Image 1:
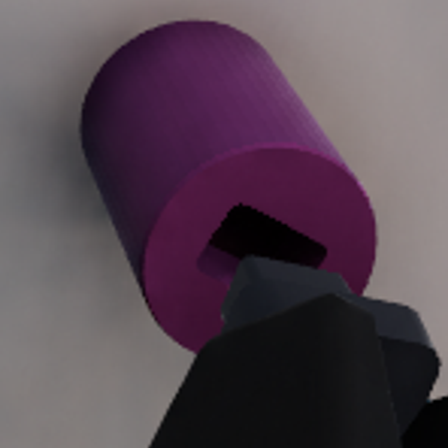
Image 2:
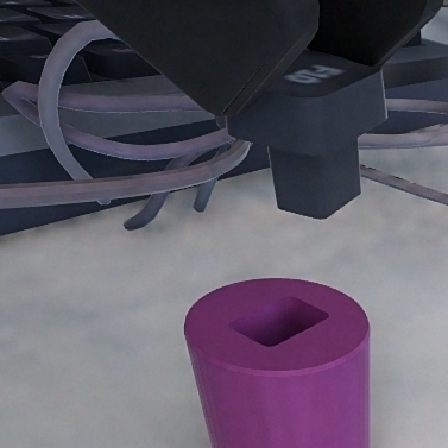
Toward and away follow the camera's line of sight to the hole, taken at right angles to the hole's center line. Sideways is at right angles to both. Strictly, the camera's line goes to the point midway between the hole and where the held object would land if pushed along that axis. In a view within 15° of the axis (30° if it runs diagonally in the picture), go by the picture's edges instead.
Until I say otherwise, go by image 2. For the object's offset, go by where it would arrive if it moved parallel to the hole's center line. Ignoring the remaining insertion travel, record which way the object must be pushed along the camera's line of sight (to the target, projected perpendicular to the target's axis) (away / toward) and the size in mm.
Toward, 1.4 mm
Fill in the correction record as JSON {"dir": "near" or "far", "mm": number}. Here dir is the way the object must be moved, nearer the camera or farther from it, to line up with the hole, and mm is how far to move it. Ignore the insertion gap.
{"dir": "near", "mm": 1.4}
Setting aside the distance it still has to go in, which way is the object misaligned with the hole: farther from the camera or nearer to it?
Farther
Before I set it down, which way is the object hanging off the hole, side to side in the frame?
Right
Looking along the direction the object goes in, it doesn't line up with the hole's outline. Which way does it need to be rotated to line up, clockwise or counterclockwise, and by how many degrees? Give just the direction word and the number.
clockwise 13
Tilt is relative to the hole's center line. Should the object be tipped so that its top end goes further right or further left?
right
